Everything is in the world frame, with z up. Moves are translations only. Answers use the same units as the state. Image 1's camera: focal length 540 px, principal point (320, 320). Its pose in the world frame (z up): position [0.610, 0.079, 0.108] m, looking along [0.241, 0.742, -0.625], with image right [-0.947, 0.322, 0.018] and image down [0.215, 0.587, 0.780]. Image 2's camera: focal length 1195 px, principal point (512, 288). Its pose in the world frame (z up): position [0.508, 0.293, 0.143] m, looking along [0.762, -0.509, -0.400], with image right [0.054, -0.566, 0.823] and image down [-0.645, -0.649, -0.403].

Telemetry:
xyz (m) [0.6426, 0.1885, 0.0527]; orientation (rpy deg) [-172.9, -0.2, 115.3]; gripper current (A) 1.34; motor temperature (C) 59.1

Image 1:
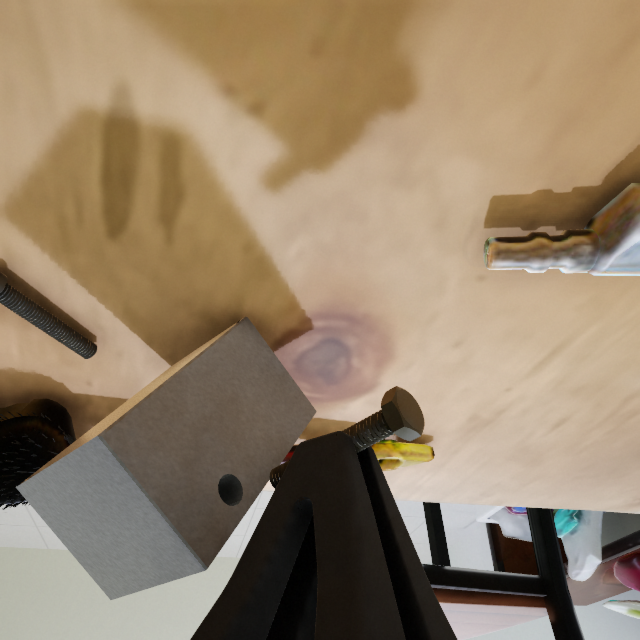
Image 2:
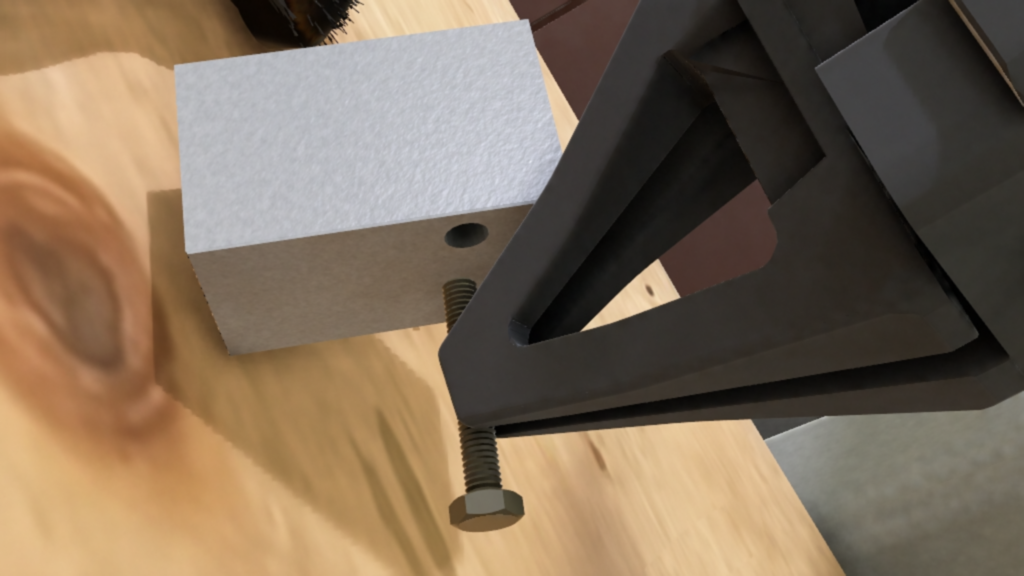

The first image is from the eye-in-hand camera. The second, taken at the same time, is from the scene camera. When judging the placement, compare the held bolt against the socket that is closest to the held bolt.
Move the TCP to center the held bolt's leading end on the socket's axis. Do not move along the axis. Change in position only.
[0.0020, -0.0045, 0.0005]
